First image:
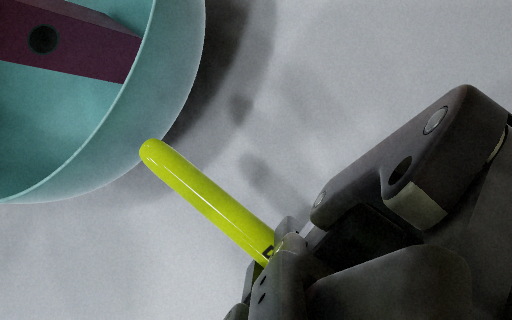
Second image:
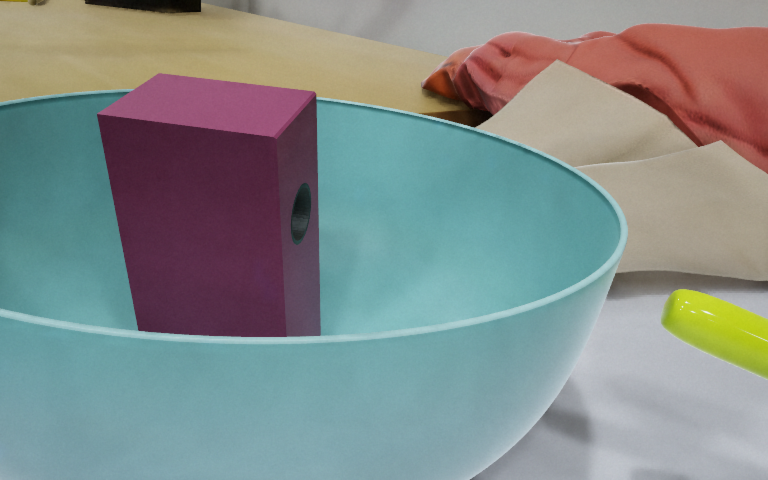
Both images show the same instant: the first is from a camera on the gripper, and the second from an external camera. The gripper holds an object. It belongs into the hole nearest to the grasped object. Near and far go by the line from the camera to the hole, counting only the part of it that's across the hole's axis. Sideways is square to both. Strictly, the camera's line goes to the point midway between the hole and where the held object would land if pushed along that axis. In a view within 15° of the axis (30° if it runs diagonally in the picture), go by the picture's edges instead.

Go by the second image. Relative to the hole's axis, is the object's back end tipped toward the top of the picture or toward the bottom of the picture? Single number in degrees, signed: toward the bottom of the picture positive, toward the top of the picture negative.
15.0

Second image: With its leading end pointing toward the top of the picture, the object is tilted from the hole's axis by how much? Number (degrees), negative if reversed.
15.0

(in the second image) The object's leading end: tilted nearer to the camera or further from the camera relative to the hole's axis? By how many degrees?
2.7° nearer

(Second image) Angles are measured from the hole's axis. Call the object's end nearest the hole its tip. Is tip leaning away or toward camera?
toward

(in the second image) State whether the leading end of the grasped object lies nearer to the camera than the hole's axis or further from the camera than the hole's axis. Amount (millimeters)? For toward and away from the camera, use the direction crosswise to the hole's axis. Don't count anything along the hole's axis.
5 mm nearer
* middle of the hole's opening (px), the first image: (43, 39)
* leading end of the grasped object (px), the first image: (146, 146)
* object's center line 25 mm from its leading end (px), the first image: (193, 185)
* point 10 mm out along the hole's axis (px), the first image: (53, 48)
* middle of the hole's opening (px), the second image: (301, 213)
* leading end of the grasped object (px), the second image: (667, 306)
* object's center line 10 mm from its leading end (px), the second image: (712, 325)
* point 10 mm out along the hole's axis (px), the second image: (341, 219)
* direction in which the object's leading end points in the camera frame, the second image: [-0.91, -0.40, 0.13]
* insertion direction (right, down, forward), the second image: [-0.97, -0.15, 0.18]
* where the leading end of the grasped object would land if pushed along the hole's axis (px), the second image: (289, 246)
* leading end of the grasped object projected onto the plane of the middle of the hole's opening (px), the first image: (45, 59)

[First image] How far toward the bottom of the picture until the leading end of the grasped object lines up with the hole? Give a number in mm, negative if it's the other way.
-6

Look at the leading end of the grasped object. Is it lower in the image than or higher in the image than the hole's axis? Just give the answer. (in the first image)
lower
